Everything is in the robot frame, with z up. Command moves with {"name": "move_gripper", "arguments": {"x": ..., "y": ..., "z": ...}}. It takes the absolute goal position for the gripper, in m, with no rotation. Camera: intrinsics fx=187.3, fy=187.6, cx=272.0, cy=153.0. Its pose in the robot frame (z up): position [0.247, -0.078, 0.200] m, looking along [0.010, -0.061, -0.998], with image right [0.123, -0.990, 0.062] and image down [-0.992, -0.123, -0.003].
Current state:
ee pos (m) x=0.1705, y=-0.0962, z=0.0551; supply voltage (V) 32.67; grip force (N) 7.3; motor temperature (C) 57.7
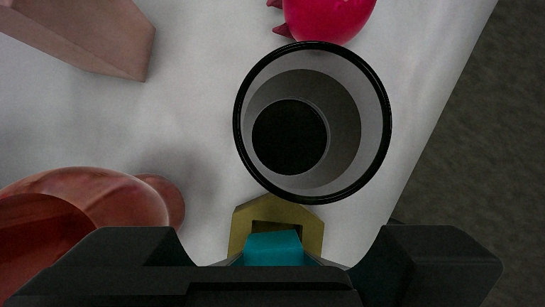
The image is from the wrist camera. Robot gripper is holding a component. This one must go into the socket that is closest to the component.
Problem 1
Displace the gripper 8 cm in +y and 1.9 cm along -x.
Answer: {"name": "move_gripper", "arguments": {"x": 0.1515, "y": -0.0162, "z": 0.0551}}

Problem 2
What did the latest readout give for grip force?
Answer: 7.3 N
